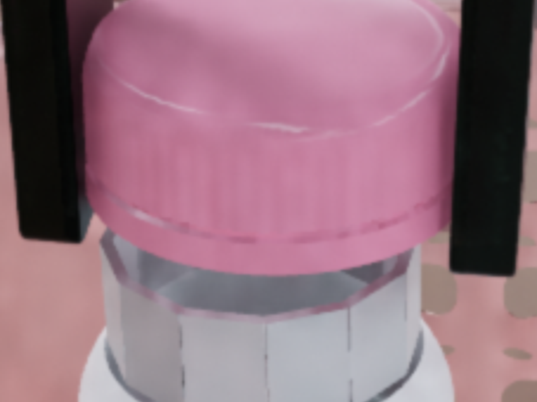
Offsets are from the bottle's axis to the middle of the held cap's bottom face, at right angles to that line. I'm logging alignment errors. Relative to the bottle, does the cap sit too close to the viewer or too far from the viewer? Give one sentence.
It sits too close to the viewer.

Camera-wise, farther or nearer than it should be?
Nearer

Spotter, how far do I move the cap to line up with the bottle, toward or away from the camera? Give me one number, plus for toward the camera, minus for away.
-2.9 mm

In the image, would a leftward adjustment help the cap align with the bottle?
Yes

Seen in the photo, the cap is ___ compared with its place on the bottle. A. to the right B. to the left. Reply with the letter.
A
